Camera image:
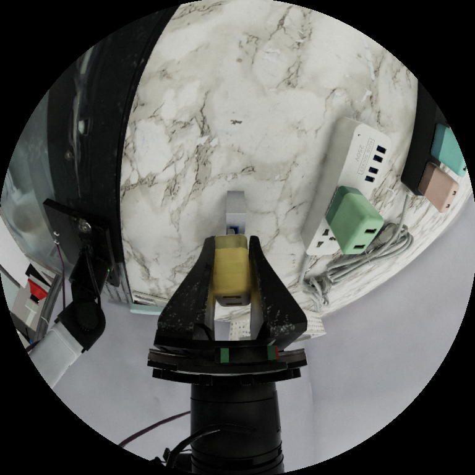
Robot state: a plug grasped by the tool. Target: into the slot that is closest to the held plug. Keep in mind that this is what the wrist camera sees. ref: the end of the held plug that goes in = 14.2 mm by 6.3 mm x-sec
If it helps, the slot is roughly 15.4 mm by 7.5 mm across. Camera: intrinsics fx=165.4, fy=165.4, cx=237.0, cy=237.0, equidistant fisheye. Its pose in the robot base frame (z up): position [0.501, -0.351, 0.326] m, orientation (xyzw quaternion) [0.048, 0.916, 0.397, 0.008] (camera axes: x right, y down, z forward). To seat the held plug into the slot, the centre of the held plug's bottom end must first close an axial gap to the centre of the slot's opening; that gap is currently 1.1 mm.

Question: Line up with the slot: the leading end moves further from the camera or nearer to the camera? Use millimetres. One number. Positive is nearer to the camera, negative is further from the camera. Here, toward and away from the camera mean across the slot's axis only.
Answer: 0

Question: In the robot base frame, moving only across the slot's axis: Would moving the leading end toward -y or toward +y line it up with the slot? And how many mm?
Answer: 0 mm

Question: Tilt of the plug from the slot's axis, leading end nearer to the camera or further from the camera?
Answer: Nearer

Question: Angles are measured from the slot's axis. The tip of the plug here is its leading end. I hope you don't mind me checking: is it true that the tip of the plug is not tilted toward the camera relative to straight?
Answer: No

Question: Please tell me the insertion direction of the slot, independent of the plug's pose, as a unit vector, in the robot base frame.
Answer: [0.00, 0.00, -1.00]

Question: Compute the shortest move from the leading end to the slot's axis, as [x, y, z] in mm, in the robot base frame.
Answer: [-2.1, 0.1, 0.0]

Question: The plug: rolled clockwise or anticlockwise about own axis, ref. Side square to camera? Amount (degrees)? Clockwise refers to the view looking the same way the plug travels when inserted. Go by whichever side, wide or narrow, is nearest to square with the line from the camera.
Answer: 5.8° anticlockwise

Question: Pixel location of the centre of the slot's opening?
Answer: (234, 232)

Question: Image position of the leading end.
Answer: (231, 233)

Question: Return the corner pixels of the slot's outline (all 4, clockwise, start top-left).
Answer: (230, 226), (238, 226), (237, 238), (230, 238)

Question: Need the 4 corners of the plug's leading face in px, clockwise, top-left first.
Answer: (227, 228), (233, 228), (235, 238), (229, 238)

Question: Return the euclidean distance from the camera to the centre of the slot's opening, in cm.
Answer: 15.2 cm

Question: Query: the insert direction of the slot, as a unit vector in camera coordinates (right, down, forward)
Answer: [-0.02, -0.73, 0.68]

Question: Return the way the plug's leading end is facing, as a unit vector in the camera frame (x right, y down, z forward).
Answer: [-0.03, -0.79, 0.61]

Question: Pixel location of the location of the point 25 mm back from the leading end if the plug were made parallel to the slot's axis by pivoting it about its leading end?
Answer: (231, 255)

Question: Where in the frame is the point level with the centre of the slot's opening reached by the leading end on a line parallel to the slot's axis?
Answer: (231, 232)
